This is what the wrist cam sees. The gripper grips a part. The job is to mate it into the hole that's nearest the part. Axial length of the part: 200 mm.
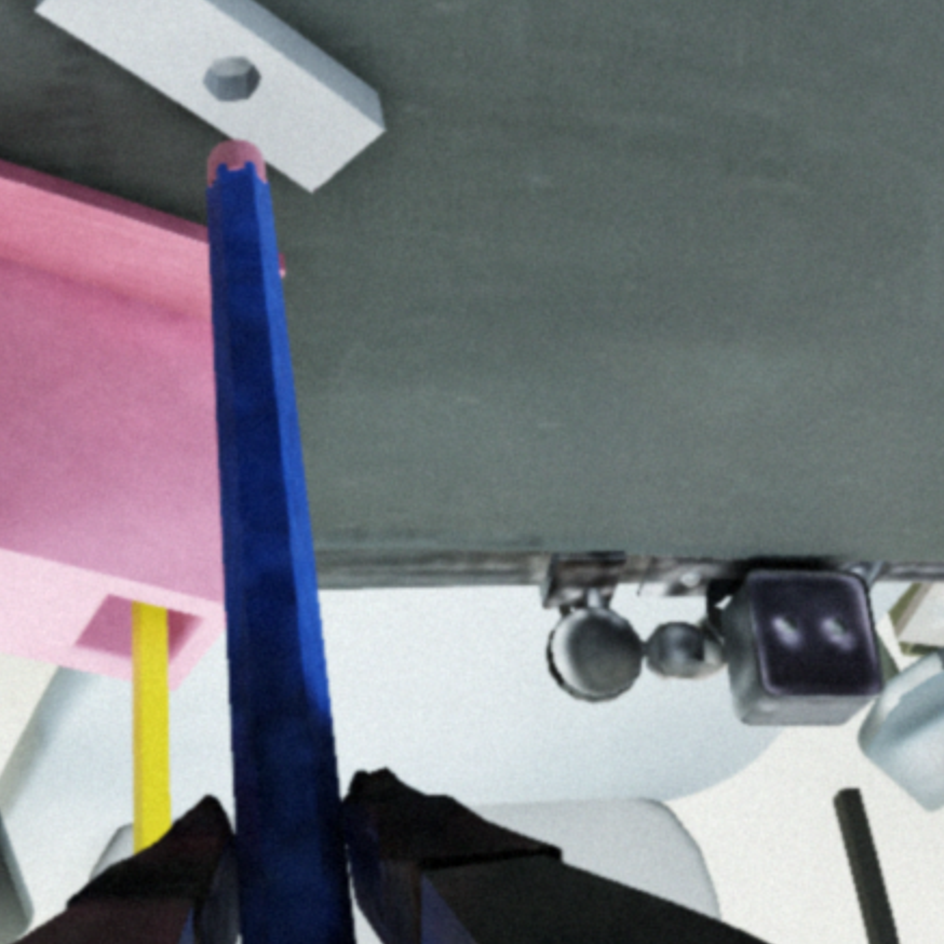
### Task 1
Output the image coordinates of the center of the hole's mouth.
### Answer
[232, 79]
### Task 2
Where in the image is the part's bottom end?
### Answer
[235, 162]
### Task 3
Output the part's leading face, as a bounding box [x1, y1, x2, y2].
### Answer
[207, 137, 263, 186]
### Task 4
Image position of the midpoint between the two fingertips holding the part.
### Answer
[289, 818]
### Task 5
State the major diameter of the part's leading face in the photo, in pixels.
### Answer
57
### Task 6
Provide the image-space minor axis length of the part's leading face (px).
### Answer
49
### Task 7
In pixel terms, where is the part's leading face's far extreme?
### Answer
[237, 186]
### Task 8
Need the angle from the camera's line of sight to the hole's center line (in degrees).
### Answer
32
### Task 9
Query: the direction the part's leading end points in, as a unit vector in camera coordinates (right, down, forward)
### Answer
[-0.04, -0.76, 0.65]
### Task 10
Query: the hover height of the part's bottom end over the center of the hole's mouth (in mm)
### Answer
33.6
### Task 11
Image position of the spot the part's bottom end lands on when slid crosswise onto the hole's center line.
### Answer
[238, 173]
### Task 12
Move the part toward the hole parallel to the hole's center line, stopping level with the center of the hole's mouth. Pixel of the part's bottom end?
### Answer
[228, 68]
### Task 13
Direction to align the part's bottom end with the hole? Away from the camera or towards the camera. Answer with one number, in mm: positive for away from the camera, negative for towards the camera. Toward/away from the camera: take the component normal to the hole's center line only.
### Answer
2.6
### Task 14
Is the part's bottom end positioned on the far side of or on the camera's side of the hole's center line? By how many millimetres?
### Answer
2.6 mm to the camera's side
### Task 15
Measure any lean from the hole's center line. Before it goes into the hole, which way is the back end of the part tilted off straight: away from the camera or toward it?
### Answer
The back end is tilted 10° toward the camera.
